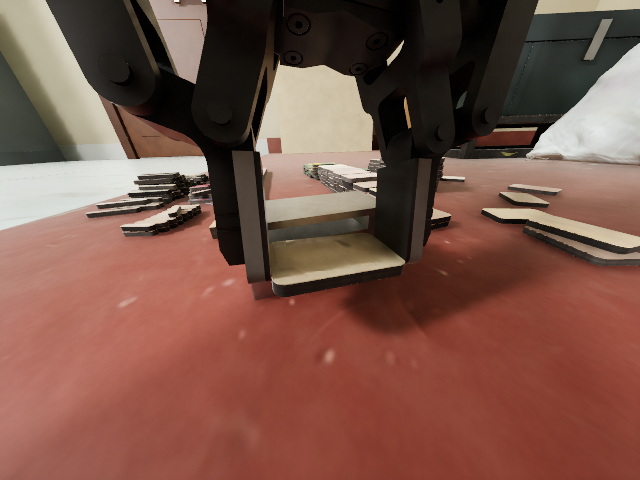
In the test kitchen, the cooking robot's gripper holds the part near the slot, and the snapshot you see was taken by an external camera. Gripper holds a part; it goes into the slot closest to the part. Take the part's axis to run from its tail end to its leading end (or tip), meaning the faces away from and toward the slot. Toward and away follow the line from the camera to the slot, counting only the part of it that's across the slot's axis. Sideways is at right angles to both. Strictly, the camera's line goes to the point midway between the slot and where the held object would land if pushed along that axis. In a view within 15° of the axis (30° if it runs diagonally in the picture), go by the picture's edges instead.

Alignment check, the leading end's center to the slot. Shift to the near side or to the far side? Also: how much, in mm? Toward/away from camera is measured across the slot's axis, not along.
Near side, 3.9 mm

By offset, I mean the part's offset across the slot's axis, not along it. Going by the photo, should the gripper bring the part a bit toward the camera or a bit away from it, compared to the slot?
A bit toward the camera, 3.9 mm.

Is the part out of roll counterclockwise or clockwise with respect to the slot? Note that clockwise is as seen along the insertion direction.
Clockwise

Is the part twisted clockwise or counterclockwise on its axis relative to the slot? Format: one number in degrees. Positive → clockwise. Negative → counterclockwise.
4
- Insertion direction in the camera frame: [-0.31, -0.43, 0.85]
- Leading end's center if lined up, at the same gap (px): [321, 232]

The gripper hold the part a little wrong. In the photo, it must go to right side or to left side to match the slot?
Right side
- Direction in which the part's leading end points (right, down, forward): [-0.31, -0.43, 0.85]
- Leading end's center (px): [321, 241]
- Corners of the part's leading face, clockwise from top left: [269, 242], [366, 232], [364, 241], [270, 252]
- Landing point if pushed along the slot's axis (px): [319, 239]
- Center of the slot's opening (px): [320, 230]
